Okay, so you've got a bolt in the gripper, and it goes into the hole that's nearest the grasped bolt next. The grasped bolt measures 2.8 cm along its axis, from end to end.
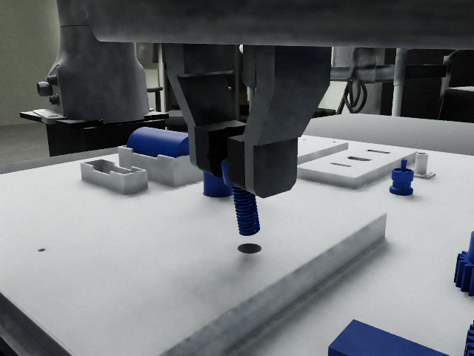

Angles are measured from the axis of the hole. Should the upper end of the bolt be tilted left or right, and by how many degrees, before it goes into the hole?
Right, 8 degrees

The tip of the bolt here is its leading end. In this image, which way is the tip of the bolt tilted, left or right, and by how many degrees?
Right, 8 degrees
